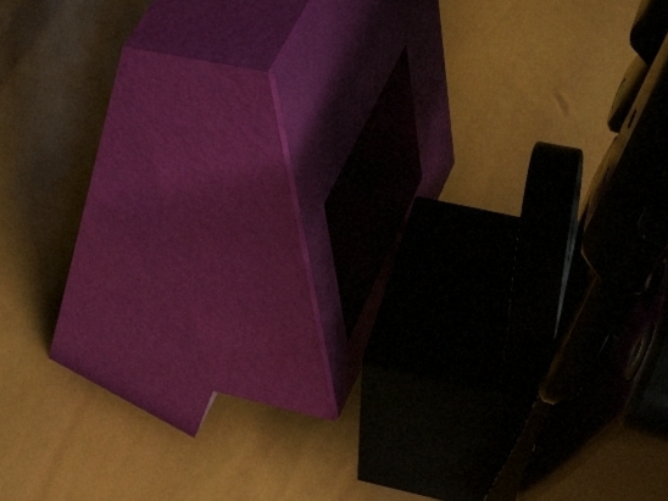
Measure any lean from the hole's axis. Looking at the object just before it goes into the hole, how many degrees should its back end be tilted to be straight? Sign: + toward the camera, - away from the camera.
+8.7°
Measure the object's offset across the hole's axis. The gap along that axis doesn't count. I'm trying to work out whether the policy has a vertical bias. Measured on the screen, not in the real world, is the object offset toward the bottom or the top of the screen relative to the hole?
Bottom
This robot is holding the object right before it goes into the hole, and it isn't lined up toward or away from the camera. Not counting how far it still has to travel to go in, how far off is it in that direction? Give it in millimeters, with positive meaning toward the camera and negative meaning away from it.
-6 mm
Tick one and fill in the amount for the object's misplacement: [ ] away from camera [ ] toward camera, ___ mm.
Away from camera, 6 mm
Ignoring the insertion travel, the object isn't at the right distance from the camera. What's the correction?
Bring it closer to the camera.
